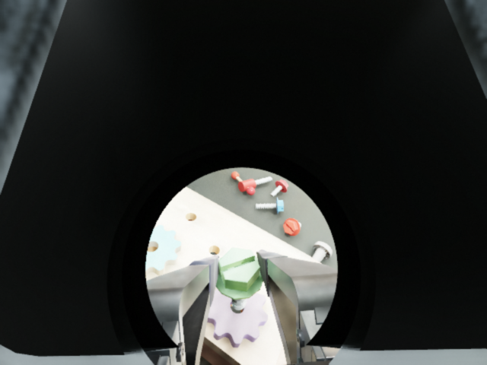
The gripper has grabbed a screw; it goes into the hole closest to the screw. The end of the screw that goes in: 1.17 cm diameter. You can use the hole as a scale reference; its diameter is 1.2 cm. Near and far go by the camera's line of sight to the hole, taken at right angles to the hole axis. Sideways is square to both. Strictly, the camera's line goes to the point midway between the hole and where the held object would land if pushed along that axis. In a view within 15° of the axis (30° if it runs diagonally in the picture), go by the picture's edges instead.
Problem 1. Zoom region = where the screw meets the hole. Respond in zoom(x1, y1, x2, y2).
zoom(200, 230, 300, 330)
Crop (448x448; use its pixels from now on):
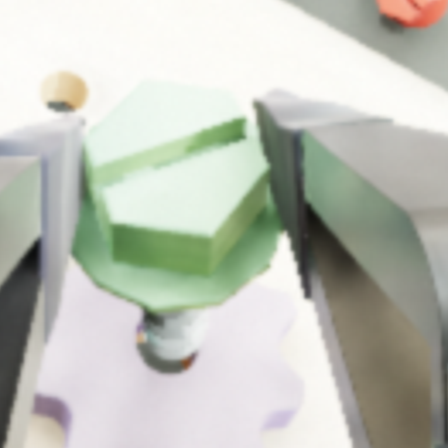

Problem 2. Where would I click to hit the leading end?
(171, 330)

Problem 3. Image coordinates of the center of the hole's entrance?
(168, 339)

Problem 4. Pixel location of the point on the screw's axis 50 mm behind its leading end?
(171, 180)

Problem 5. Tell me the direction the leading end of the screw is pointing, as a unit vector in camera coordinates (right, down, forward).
[-0.01, 0.79, 0.61]

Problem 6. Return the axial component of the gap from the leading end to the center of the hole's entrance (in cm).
0.37 cm

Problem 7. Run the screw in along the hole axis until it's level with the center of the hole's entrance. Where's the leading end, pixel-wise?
(167, 339)

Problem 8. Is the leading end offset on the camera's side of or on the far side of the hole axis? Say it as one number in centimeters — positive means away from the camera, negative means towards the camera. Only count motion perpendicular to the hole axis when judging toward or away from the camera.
0.00

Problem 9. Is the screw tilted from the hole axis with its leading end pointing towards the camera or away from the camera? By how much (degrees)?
away, 5°

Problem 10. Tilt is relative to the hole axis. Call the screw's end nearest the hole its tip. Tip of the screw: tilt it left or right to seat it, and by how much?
Left by 10°

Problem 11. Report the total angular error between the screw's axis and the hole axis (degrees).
11°
